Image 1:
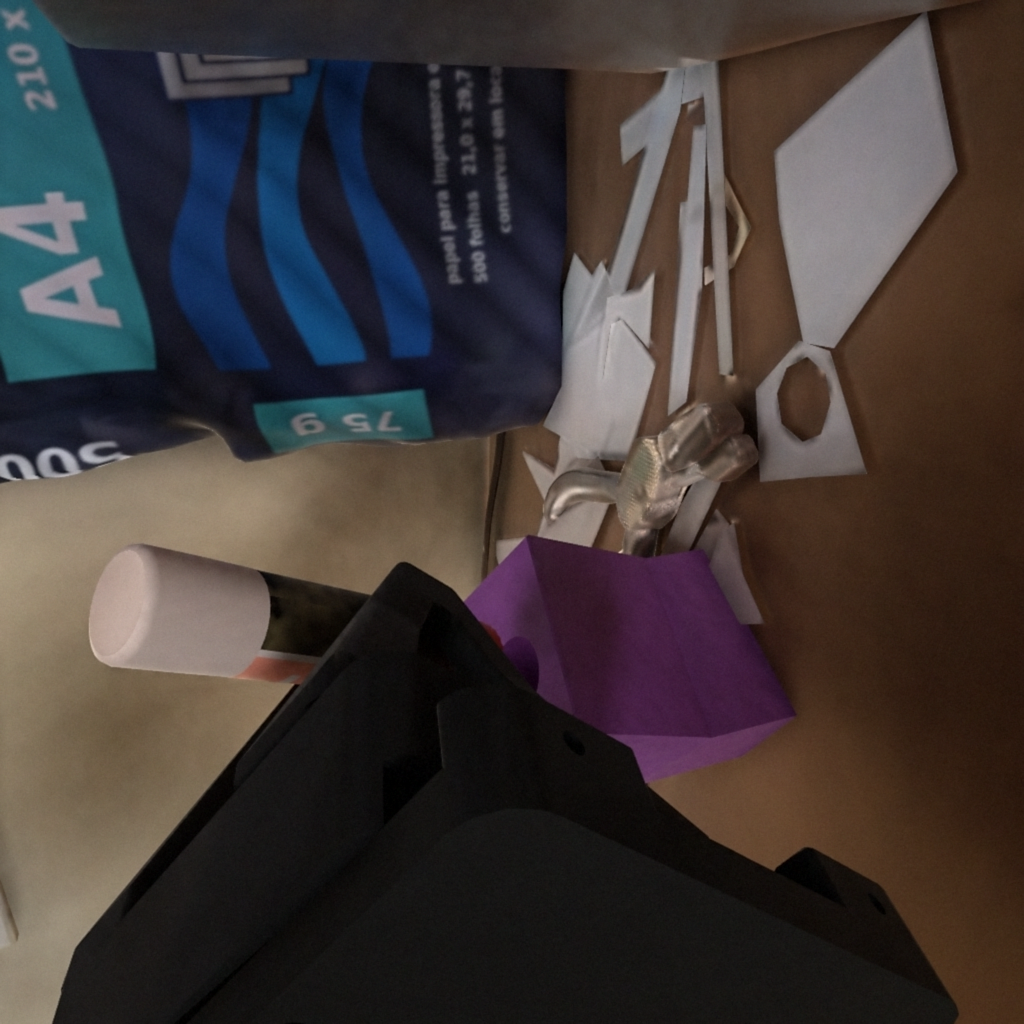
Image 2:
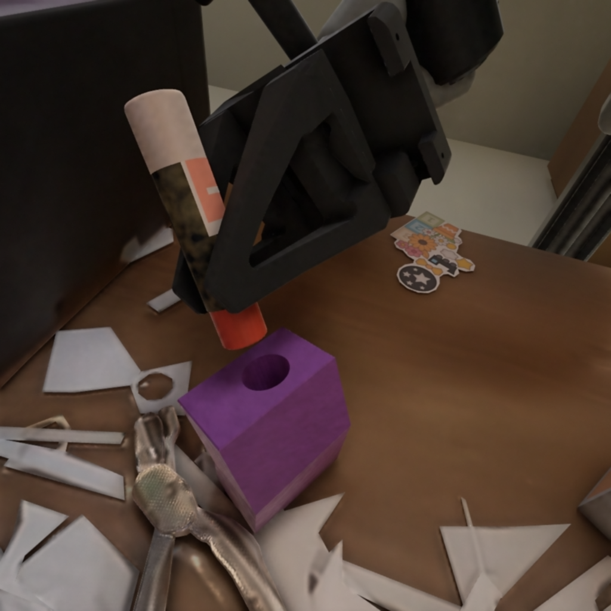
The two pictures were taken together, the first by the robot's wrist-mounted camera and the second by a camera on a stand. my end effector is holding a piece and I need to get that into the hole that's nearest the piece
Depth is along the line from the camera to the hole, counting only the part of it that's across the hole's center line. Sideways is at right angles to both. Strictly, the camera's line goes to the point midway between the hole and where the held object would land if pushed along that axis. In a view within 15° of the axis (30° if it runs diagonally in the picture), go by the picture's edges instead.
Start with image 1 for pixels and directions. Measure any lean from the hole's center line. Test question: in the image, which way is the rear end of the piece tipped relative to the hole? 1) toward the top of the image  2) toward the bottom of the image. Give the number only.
1
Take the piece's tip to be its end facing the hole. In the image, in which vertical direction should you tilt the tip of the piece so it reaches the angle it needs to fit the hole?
Up
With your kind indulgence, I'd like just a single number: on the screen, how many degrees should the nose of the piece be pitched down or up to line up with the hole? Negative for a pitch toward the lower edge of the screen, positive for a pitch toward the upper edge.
+2.2°
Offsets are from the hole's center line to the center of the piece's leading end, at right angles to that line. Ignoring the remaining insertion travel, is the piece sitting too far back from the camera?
No.
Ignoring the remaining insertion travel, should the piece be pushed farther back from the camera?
Yes.
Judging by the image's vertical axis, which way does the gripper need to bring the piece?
Down
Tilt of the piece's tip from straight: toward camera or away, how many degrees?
Away, 17.6°
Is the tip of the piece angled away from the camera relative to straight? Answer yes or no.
yes
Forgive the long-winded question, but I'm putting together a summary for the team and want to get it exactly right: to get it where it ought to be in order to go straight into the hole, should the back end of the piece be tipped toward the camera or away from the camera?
Away
